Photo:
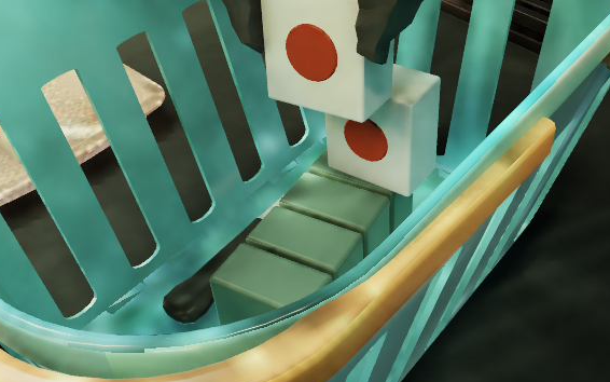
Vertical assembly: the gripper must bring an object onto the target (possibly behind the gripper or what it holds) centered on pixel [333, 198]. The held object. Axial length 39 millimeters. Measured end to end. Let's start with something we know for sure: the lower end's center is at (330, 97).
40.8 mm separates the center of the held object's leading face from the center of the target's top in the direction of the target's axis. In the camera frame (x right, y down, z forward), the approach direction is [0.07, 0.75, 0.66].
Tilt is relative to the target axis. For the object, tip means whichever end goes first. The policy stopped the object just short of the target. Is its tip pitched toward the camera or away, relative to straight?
Its tip is pitched toward the camera.
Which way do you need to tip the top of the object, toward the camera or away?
toward
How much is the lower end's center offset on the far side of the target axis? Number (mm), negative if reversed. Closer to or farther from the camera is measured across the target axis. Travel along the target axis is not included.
2
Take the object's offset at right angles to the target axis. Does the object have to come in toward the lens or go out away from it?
in
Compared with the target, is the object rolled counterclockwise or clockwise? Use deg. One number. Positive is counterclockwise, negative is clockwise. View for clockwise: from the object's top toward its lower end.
-1
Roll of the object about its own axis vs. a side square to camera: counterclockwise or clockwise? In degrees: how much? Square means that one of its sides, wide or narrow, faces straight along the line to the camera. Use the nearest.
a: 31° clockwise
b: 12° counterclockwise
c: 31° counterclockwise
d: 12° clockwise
a
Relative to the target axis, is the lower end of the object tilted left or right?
left
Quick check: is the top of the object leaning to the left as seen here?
No.
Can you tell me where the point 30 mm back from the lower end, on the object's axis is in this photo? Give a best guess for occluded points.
(328, 7)
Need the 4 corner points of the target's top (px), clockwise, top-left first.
(304, 169), (391, 196), (366, 230), (276, 200)
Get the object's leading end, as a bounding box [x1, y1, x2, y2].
[267, 73, 393, 124]
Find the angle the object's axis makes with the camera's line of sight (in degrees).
62°
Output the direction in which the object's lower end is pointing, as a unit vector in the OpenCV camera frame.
[0.03, 0.79, 0.61]
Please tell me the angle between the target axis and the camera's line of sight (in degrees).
50°
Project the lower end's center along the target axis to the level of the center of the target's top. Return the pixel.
(335, 194)
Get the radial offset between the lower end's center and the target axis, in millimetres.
2 mm
